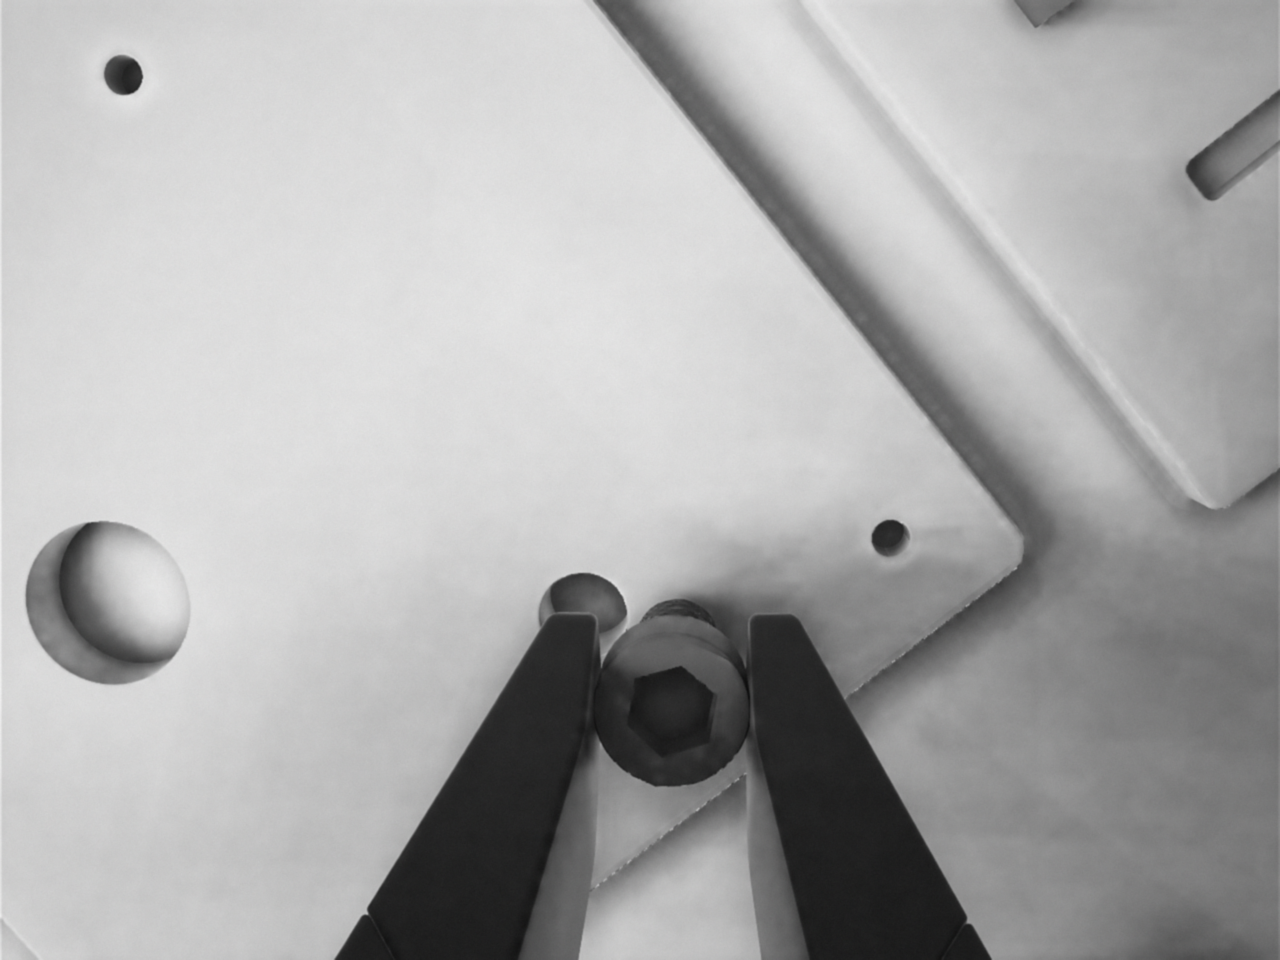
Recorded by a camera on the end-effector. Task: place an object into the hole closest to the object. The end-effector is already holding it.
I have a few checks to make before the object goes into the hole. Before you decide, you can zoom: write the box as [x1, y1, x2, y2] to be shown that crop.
[500, 440, 930, 870]
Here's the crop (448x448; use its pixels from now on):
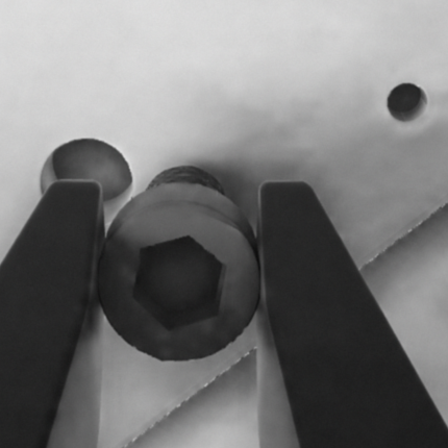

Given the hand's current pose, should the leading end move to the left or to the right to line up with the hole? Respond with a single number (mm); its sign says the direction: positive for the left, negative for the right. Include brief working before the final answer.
Leading end at [184, 206], hole at [86, 183]
Gap along the axis ≈ 0.5 mm
Pushed straight in, it lands at [184, 205]
Its miss has a component of 100.0 px to the right
Scale that way ≈ 10.29 px/mm
Offset = 100.0 / 10.29 = 9.7 mm
Final answer: 9.7

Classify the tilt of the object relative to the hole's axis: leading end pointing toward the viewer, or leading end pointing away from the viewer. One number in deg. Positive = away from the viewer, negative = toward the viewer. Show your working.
If it were straight, the object would be seen about 16° from end-on
It's seen about 12° from end-on
Its rear end leans 16 - 12 = 4° toward the viewer, so its leading end points away from the viewer
Final answer: 4
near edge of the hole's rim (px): [96, 140]
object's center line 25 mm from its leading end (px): [179, 272]
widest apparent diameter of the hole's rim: 91 px
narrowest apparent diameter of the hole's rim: 88 px
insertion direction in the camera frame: [0.05, -0.16, 0.99]
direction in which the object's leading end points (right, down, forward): [0.04, -0.10, 0.99]
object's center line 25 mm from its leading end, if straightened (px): [175, 291]
